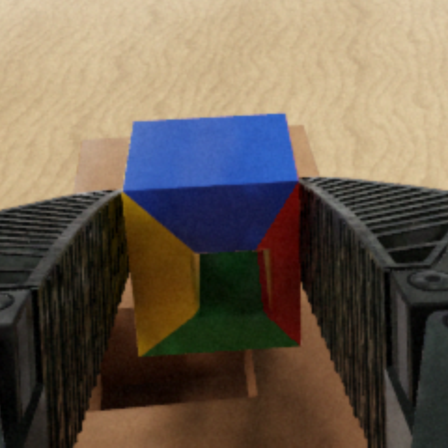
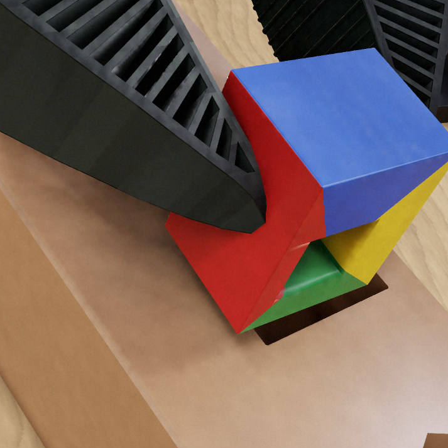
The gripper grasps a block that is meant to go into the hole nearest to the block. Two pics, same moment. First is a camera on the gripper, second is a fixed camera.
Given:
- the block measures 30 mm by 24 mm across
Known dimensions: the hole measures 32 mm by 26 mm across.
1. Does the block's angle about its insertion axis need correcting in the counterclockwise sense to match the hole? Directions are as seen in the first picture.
Yes.

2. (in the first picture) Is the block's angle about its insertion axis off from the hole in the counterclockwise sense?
No.

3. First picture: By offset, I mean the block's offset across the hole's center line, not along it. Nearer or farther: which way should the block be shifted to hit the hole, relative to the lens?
Nearer

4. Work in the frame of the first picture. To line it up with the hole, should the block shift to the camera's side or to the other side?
the camera's side

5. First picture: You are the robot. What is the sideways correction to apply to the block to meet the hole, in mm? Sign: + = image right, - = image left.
-10.1 mm

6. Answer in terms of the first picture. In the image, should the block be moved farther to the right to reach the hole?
No
